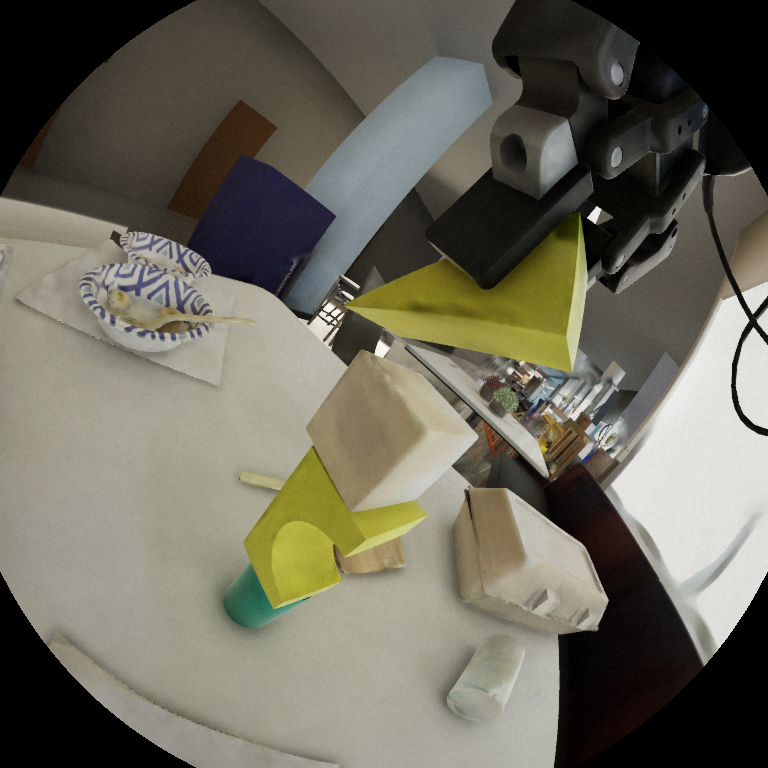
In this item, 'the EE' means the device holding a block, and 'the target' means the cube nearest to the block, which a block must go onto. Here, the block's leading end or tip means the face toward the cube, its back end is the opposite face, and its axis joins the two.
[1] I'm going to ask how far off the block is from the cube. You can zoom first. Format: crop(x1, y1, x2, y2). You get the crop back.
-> crop(280, 130, 630, 480)
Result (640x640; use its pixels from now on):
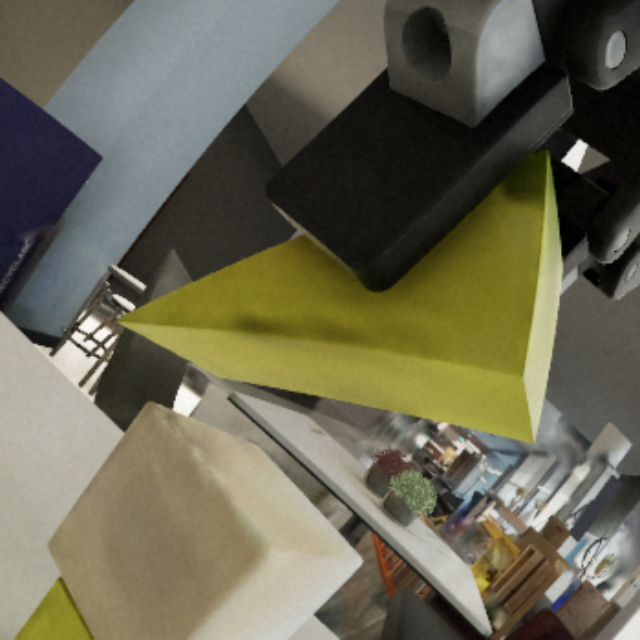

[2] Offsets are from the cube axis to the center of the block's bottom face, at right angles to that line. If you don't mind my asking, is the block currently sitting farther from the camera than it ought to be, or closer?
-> farther

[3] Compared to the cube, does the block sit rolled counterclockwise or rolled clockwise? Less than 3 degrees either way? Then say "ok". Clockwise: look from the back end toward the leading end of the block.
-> ok

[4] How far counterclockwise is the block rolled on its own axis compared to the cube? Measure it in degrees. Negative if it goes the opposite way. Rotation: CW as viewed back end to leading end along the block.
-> 0

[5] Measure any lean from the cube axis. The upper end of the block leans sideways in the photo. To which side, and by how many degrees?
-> Left, 22°

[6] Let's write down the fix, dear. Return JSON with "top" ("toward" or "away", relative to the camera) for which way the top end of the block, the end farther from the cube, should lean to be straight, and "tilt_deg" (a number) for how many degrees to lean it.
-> {"top": "toward", "tilt_deg": 15}

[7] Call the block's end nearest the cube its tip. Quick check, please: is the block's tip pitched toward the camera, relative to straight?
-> Yes
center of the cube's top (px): (264, 484)
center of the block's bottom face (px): (322, 375)
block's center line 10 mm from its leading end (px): (340, 313)
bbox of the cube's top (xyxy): [144, 396, 367, 561]
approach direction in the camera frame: [-0.59, 0.75, 0.30]
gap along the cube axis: 16.6 mm
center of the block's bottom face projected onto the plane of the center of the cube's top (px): (252, 461)
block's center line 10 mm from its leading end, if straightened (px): (365, 322)
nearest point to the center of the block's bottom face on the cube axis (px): (341, 391)
